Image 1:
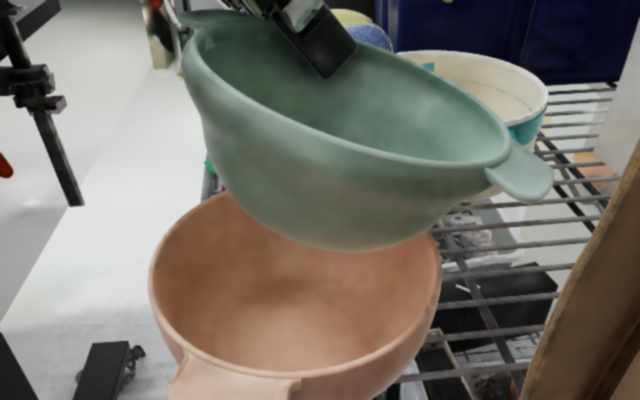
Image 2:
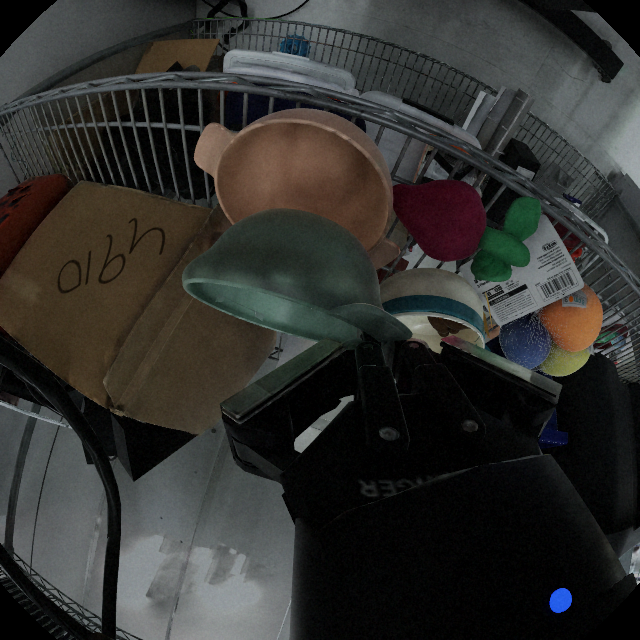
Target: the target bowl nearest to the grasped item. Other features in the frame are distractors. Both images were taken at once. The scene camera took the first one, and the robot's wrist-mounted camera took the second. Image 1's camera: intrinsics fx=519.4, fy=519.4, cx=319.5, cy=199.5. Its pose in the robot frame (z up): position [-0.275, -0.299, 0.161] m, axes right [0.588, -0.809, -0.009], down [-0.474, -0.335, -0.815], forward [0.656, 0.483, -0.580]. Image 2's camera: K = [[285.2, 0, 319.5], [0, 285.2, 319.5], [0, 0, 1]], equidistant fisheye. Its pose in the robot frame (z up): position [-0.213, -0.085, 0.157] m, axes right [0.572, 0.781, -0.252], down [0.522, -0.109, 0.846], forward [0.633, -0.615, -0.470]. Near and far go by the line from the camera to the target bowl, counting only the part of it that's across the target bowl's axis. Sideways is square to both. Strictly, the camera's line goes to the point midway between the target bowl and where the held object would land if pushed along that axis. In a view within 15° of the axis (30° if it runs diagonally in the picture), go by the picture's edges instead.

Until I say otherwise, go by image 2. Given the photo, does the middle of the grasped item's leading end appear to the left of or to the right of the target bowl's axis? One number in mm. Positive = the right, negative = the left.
15.2

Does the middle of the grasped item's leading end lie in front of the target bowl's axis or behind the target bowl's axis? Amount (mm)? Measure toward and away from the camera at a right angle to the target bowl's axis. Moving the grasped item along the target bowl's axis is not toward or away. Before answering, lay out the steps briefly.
Image 2: leading end at (306, 243), target bowl at (297, 205)
Image 1: leading end at (317, 193), target bowl at (296, 254)
Let g be the gap along the axis, d the offset away from image 2's camera, and s the offset to the right in image 2
s ≈ 15.2 mm
In image 2 it looks 18.7 mm out along the axis: 0.67 g + 0.74 d - 0.04 s = 18.7
In image 1 it looks 9.7 mm across the axis (right is positive): 0.99 d + 0.12 s = 9.7
Solving: g = 20.0 mm, d = 8.0 mm
=> Behind, 8.0 mm

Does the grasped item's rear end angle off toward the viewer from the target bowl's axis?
No
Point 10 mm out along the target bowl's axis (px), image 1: (295, 235)
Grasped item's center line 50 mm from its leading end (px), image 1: (356, 81)
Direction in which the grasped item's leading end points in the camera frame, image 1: [-0.29, 0.82, 0.50]
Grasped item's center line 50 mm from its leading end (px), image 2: (281, 319)
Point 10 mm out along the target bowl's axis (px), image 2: (292, 214)
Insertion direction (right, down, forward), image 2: [0.25, -0.85, 0.47]
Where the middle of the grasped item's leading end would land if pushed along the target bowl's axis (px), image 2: (314, 222)
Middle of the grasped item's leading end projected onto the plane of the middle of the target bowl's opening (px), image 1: (317, 231)
